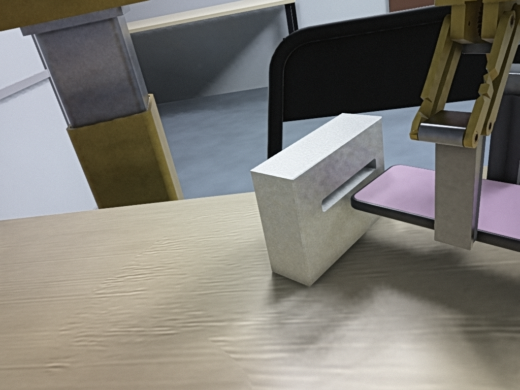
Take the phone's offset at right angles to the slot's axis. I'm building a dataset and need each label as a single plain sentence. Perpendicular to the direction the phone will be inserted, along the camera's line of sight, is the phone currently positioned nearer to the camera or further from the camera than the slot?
It is positioned further from the camera.
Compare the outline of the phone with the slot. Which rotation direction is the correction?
Counterclockwise
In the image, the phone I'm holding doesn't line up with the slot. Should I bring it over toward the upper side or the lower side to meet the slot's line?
lower
